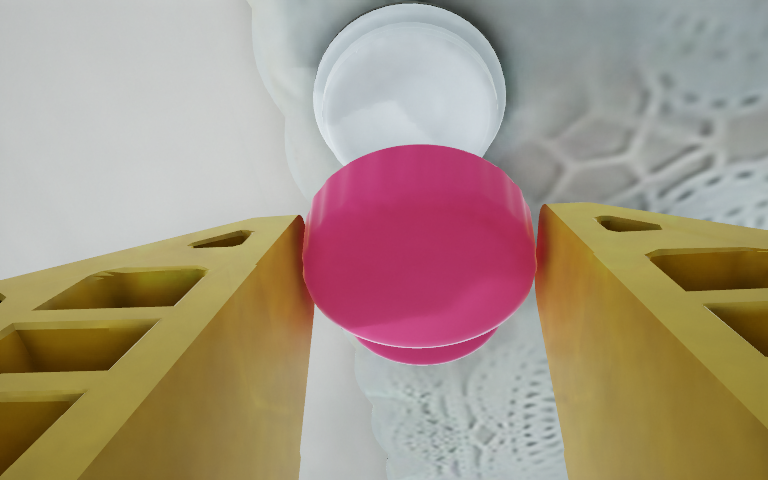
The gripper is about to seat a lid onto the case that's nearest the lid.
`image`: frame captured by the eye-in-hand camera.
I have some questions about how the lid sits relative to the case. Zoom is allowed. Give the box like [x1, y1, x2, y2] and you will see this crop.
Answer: [170, 20, 600, 450]
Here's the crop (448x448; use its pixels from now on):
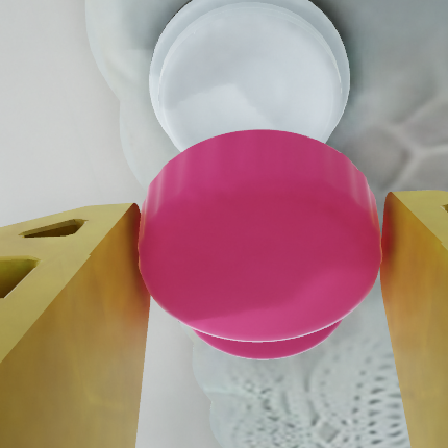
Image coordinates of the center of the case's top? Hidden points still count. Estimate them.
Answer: [249, 104]
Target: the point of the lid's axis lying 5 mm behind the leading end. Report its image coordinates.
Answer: [259, 251]
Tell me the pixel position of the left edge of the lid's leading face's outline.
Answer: [142, 225]
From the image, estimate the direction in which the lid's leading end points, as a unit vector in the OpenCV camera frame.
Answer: [0.01, -0.70, 0.71]
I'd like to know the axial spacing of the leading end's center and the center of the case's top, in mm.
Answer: 22.1 mm
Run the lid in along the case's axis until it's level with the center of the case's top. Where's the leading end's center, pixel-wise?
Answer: [254, 135]
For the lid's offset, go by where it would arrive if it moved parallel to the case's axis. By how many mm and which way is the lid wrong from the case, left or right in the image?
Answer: 0.6 mm right
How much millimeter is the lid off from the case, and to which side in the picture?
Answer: 0.6 mm to the right
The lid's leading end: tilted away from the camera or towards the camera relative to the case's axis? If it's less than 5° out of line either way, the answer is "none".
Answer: towards
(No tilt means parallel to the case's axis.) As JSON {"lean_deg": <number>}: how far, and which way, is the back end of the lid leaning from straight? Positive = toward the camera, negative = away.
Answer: {"lean_deg": -8}
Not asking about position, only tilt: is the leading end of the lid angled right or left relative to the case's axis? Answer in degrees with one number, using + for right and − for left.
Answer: 0
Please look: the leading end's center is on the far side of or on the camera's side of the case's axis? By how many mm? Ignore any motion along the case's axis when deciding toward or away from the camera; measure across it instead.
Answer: far side, 5.0 mm
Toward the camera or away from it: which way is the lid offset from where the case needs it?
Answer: Away
